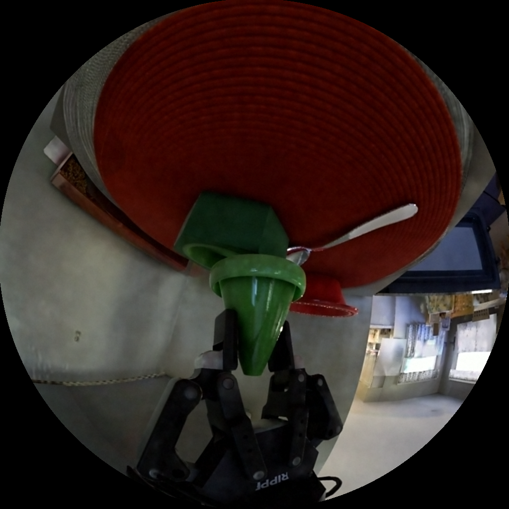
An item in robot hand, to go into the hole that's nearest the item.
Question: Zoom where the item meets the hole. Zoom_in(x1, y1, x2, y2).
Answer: zoom_in(130, 120, 420, 410)
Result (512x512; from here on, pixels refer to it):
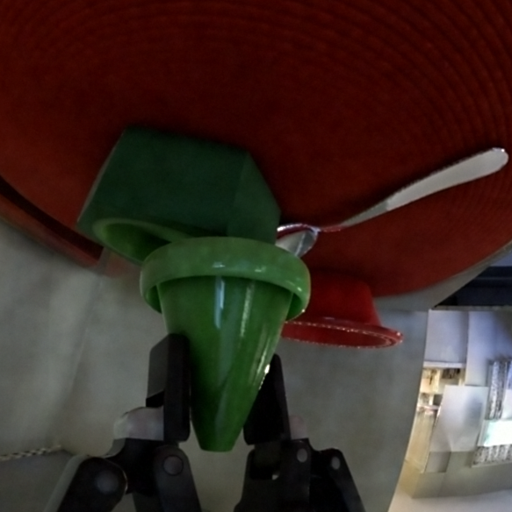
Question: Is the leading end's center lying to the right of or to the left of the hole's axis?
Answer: Right
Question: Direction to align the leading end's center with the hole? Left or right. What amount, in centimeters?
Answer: 3.0 cm left
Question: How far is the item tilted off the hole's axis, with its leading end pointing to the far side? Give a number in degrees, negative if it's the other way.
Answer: 12
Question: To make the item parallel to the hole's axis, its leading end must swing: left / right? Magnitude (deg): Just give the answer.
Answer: 9° right
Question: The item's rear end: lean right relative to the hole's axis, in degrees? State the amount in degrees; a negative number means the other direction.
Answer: 9
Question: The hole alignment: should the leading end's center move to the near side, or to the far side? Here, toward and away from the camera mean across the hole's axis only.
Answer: Far side
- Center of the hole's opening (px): (165, 254)
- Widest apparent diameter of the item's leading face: 167 px
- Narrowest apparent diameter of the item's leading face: 70 px
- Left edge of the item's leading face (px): (142, 266)
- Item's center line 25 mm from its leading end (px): (222, 336)
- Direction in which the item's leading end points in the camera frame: [0.05, -0.85, 0.52]
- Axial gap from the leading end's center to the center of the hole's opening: 1.1 cm
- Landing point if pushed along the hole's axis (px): (231, 254)
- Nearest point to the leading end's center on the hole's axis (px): (159, 274)
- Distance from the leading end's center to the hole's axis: 4.2 cm
